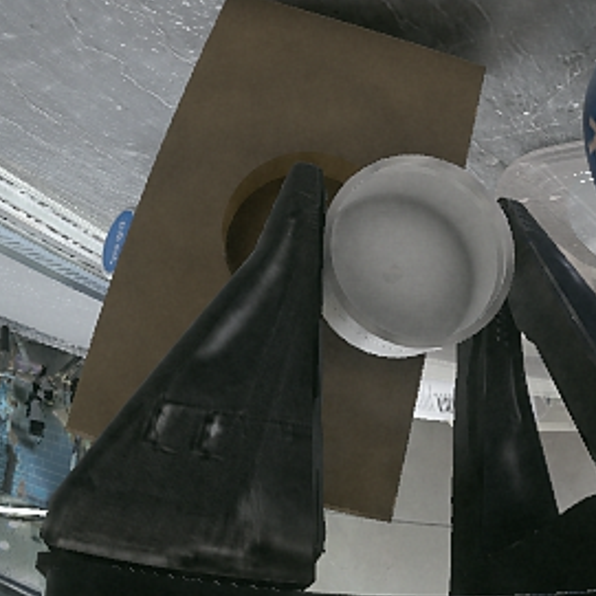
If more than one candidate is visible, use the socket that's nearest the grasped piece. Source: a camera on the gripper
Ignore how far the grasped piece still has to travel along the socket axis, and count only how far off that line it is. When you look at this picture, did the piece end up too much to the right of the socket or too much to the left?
right
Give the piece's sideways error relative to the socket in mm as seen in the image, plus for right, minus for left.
+17 mm
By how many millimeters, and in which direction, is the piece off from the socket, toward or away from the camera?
6 mm toward the camera
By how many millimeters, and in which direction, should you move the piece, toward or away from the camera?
6 mm away from the camera
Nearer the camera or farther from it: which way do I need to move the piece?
Farther from it.
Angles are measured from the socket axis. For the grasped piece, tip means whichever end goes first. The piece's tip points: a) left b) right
a
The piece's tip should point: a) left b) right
b
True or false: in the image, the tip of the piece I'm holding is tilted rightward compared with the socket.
False
